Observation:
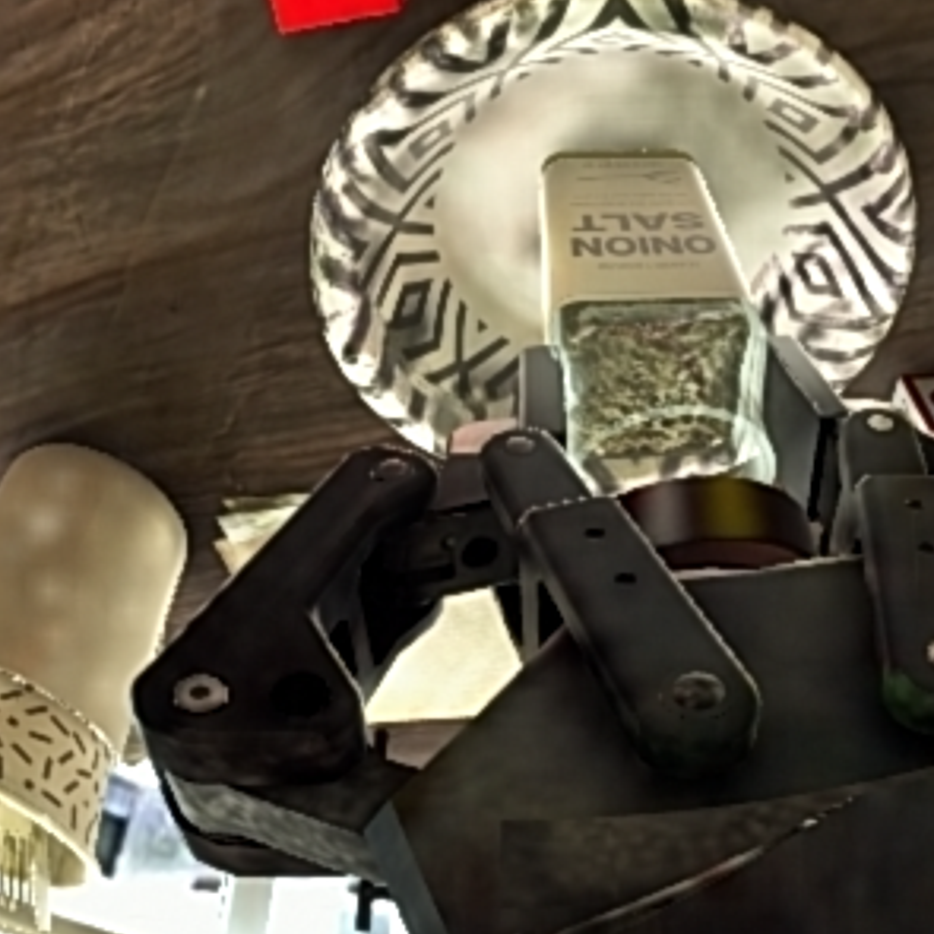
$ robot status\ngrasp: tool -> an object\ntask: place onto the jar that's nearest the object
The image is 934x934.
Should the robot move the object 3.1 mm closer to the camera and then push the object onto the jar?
No. Swing the object's rear end 4° closer to the camera, pivoting on its leading end. Then make that move, and slide it straight on.
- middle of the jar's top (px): (670, 486)
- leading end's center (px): (684, 557)
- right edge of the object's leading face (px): (811, 532)
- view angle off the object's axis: 56°
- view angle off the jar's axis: 47°
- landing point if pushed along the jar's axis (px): (673, 497)
